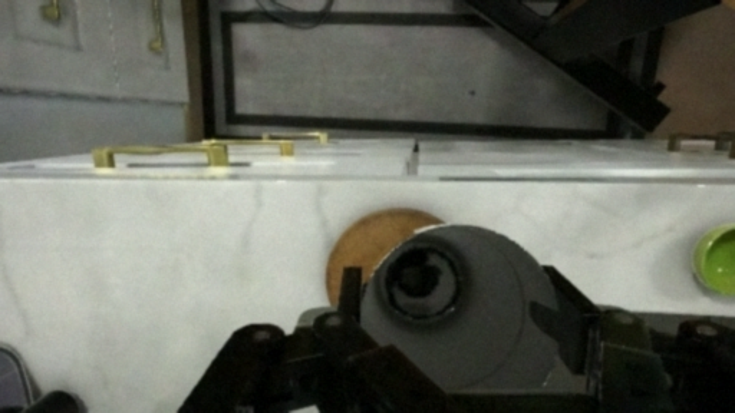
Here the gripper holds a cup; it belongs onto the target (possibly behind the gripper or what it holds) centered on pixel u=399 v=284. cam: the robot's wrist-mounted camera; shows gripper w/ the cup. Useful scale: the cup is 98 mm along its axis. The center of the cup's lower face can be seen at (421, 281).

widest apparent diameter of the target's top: 152 px
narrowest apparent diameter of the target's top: 141 px
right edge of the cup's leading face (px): (463, 284)
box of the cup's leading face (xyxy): [379, 239, 463, 324]
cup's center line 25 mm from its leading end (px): (427, 289)
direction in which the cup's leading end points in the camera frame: [0.00, 0.03, 1.00]
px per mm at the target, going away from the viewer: 1.4

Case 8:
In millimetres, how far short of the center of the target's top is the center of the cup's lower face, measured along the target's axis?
Unclear at this size: probably 24 to 53 mm. A closer look would settle it.
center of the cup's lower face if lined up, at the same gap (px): (396, 307)
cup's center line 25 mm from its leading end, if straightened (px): (421, 299)

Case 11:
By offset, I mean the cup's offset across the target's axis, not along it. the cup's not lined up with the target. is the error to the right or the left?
to the right

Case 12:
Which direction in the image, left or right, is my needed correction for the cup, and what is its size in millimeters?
Left, 13 mm

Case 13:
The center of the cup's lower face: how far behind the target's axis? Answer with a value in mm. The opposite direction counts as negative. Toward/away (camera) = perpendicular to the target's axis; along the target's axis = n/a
-17

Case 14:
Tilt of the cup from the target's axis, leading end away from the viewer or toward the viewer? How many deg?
13° away

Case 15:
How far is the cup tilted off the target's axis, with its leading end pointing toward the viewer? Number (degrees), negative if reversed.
-13
